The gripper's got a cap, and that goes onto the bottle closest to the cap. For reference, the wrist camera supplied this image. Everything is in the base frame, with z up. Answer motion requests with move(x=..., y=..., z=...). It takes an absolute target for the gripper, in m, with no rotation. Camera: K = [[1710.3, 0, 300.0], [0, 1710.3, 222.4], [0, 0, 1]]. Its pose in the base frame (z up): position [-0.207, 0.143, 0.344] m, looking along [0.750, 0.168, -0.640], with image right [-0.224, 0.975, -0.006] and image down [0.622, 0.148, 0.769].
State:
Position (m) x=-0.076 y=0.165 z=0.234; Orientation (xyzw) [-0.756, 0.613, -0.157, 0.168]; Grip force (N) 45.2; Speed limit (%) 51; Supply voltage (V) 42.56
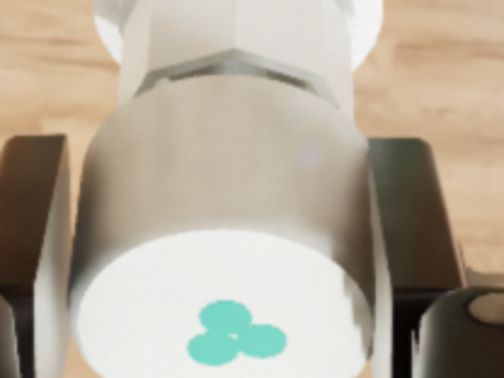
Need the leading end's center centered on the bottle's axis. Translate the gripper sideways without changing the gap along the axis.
move(x=-0.076, y=0.165, z=0.234)
